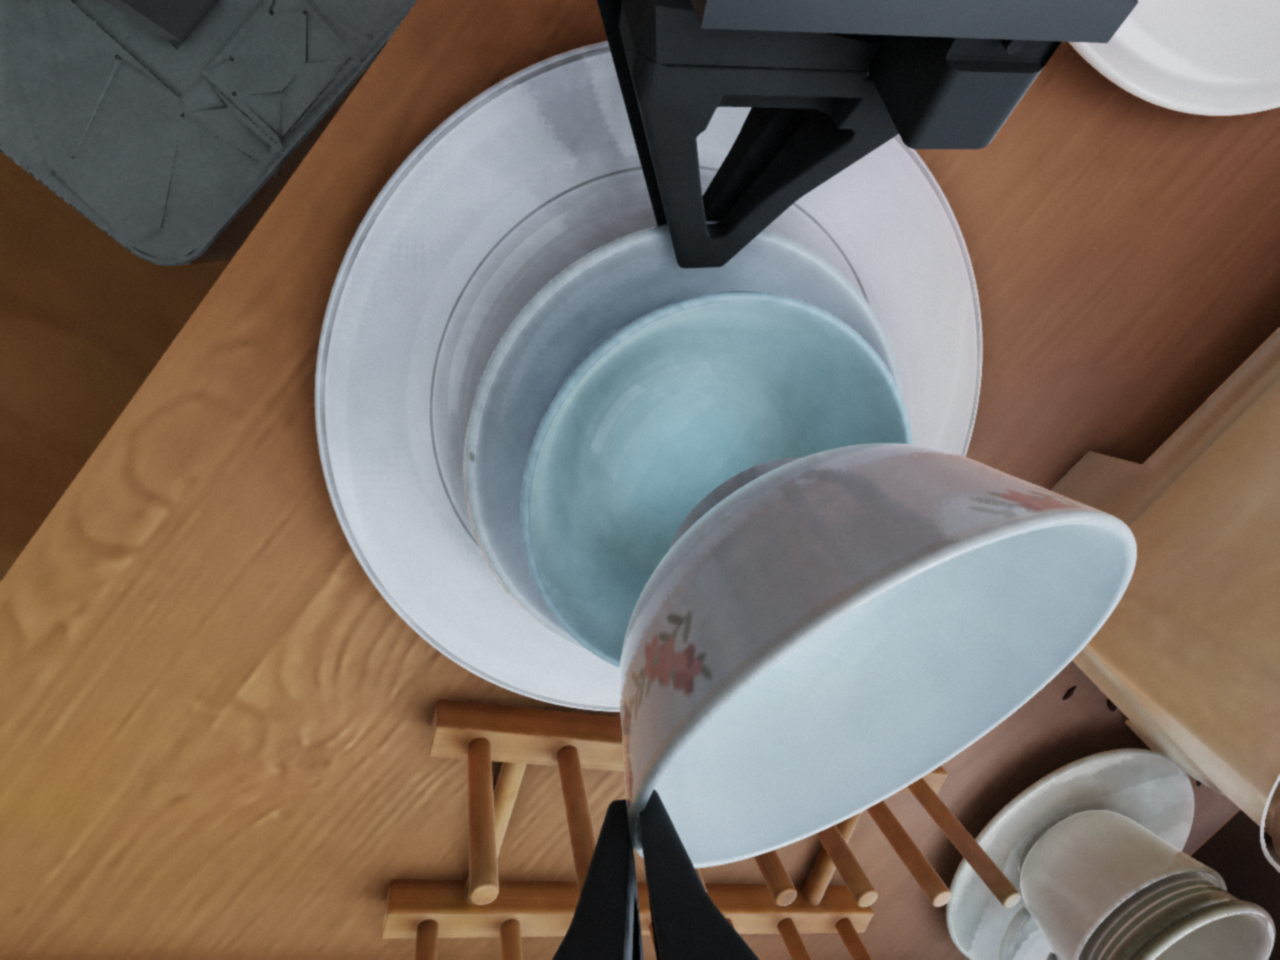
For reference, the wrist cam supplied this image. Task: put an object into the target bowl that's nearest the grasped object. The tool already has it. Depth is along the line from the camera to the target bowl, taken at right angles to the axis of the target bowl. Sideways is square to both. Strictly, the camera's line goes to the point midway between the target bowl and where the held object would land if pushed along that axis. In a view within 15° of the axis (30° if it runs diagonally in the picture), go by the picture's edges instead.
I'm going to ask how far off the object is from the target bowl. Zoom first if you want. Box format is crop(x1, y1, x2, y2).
crop(400, 210, 1040, 850)
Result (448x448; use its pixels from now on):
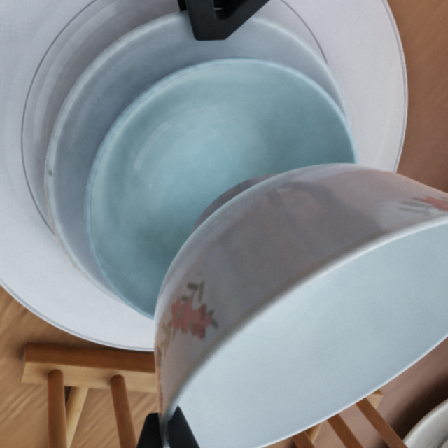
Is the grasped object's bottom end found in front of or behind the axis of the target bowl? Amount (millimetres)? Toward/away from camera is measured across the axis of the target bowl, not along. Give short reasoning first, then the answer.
Leading end at x=248, y=225, target bowl at x=230, y=205
Gap along the axis ≈ 11.7 mm
Pushed straight in, it lands at x=236, y=213
Its miss has a component of 9.7 px away from the viewer
Scale that way ≈ 2.13 px/mm
Offset = 9.7 / 2.13 = 4.6 mm
Answer: Behind, 4.6 mm
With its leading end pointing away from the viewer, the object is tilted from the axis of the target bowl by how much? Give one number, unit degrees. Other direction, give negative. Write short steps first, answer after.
Leading end at x=248, y=225
50 mm back along its center line: x=327, y=337
If it were straight, that would be at x=317, y=298
The difference has a component of 46.9 px away from the viewer
At about 2.49 px/mm, that's 46.9 / 2.49 = 18.8 mm
Its tail end leans asin(18.8 / 50) = 22° that way, so its leading end points toward the viewer
Answer: -22
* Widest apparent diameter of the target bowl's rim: 278 px
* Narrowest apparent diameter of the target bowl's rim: 241 px
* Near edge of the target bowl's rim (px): x=136, y=107
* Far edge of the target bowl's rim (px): x=304, y=282
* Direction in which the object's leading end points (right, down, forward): [-0.37, -0.63, 0.68]
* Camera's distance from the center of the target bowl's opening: 18.5 cm
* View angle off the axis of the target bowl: 31°
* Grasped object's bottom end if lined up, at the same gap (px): x=241, y=217
